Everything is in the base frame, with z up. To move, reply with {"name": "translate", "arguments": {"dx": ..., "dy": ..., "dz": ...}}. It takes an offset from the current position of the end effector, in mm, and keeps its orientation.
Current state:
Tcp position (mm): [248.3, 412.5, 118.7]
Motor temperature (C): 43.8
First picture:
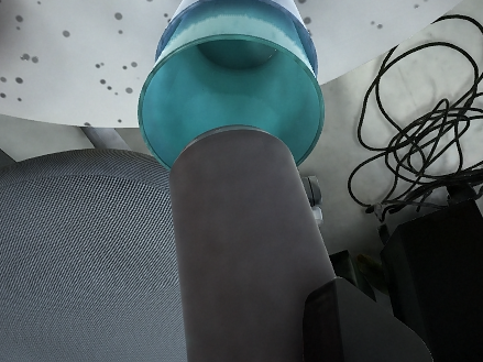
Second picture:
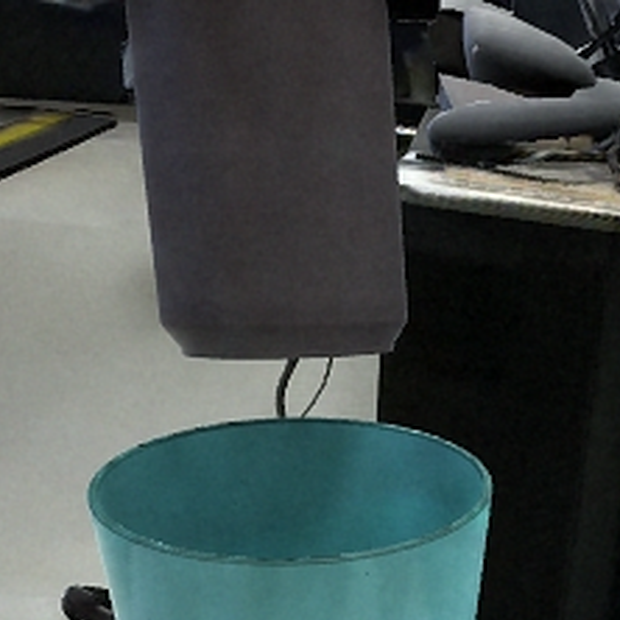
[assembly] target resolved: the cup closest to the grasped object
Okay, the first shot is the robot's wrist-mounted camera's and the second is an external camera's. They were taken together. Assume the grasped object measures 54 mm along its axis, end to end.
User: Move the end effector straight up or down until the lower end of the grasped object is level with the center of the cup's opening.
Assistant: {"name": "translate", "arguments": {"dx": 0.0, "dy": 0.0, "dz": -17.2}}

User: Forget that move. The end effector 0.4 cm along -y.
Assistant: {"name": "translate", "arguments": {"dx": 0.0, "dy": -4.0, "dz": 0.0}}
